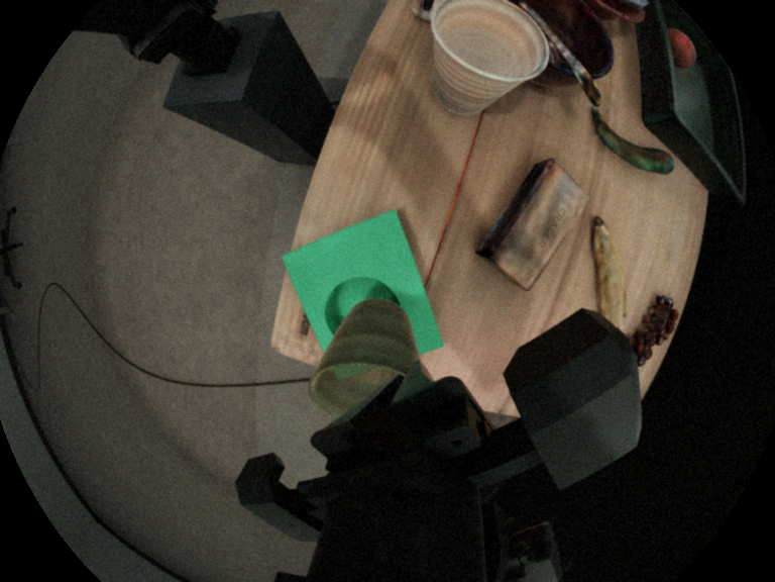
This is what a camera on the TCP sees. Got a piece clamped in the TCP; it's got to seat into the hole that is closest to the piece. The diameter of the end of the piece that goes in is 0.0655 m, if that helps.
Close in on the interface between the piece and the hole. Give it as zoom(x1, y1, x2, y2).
zoom(270, 220, 460, 410)
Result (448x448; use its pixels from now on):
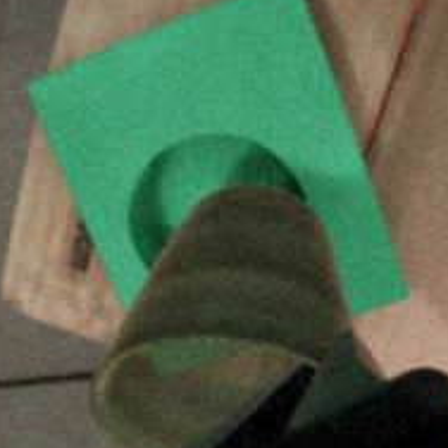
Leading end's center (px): (255, 239)
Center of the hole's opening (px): (217, 223)
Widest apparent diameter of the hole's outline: 181 px
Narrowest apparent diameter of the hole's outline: 170 px
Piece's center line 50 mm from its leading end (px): (240, 343)
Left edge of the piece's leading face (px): (185, 223)
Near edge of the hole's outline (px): (238, 136)
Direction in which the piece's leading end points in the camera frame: [0.07, -0.57, 0.82]
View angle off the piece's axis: 42°
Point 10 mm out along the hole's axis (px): (214, 231)
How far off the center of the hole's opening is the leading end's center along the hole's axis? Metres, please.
Can't tell exactly at this size: probably 0.0000 to 0.0260 m. A closer look would settle it.
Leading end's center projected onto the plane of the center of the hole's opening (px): (257, 230)
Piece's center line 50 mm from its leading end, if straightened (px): (247, 295)
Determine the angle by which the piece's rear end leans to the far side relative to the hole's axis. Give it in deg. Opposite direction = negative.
22
